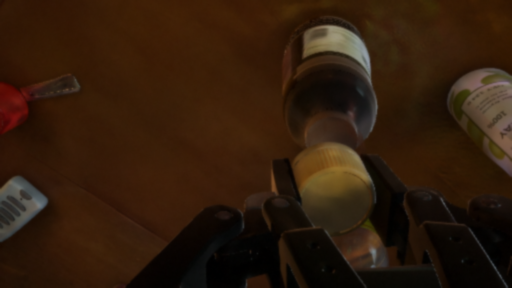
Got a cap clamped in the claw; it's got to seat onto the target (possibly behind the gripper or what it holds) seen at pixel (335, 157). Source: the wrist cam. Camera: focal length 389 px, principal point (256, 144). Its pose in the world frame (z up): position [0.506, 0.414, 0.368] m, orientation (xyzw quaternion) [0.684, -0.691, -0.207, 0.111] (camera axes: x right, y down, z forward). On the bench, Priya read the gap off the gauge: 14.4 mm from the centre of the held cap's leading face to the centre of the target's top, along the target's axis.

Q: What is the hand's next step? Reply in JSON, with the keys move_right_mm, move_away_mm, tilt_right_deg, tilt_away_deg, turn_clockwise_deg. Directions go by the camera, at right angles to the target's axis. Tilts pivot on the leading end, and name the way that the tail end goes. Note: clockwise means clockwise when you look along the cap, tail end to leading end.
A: {"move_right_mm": 4.8, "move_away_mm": -1.5, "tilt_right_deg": -9, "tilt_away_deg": -1, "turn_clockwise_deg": 0}
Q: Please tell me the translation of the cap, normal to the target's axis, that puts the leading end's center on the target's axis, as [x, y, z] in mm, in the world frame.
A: [2.0, -4.6, 0.0]
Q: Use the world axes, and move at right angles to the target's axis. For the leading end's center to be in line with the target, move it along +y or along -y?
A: -y
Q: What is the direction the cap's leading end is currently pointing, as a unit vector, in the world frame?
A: [0.00, 0.15, -0.99]
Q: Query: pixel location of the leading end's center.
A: (325, 177)
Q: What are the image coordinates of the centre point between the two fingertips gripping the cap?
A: (322, 176)
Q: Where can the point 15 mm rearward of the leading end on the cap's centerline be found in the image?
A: (332, 197)
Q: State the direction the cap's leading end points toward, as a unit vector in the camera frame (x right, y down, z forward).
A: [-0.02, -0.44, 0.90]
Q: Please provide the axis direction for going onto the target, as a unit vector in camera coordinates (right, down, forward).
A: [0.13, -0.44, 0.89]
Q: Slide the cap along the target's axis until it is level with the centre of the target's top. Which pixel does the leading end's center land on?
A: (324, 161)
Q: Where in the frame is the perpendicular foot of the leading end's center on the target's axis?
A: (336, 173)
